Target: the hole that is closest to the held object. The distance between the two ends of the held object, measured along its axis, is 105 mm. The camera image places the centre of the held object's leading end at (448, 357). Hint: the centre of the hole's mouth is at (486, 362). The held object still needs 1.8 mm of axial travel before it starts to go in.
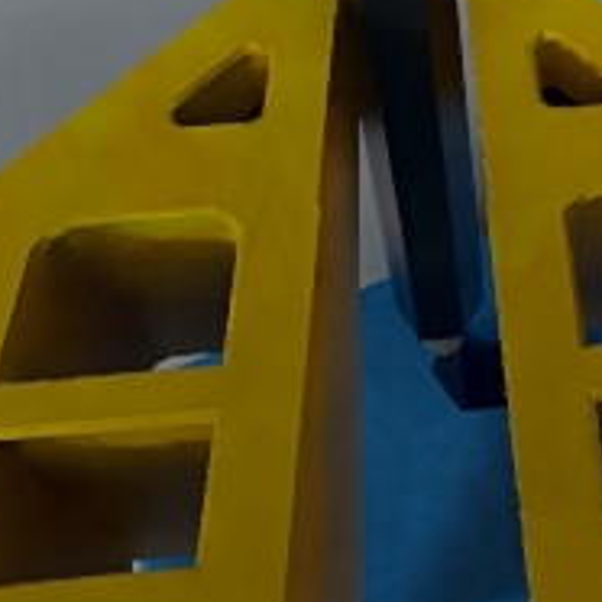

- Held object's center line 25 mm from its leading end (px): (432, 244)
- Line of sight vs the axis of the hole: 28°
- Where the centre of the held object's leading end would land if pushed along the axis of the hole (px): (449, 367)
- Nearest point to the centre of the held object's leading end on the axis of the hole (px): (485, 353)

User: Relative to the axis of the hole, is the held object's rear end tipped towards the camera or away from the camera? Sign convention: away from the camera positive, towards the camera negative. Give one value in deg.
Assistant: -8

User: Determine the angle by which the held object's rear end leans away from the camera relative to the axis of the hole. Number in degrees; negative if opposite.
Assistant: -8
